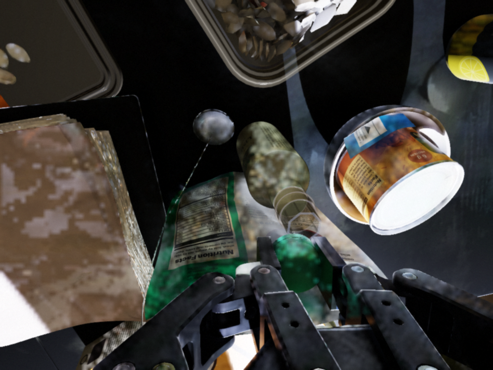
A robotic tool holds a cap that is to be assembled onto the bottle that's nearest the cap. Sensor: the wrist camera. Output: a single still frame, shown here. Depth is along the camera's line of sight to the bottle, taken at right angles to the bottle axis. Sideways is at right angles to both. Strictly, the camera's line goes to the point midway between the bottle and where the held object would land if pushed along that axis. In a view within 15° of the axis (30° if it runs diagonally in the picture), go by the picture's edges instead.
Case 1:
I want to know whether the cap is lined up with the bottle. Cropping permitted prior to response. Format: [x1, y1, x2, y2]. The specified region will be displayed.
[220, 180, 330, 290]
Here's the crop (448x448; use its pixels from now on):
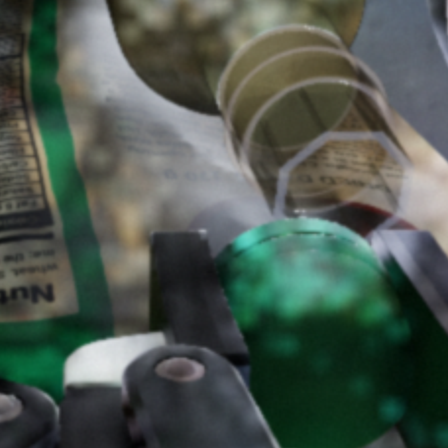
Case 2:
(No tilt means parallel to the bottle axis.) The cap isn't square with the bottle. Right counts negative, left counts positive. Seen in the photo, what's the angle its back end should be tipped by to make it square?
-4°
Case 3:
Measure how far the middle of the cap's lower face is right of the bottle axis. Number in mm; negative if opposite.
-12.3
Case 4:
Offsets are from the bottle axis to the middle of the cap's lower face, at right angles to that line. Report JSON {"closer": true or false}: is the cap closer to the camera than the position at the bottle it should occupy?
{"closer": false}
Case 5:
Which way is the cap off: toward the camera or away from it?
Away from the camera, 3.1 mm.
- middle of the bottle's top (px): [343, 192]
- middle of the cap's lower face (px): [292, 295]
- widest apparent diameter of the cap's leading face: 189 px
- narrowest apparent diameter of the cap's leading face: 150 px
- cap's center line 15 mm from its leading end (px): [314, 372]
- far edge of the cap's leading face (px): [325, 361]
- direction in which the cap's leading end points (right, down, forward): [-0.05, -0.43, 0.90]
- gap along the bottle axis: 11.6 mm
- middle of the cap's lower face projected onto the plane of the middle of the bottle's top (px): [271, 244]
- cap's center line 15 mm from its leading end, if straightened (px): [323, 371]
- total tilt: 5°
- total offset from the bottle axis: 12.7 mm
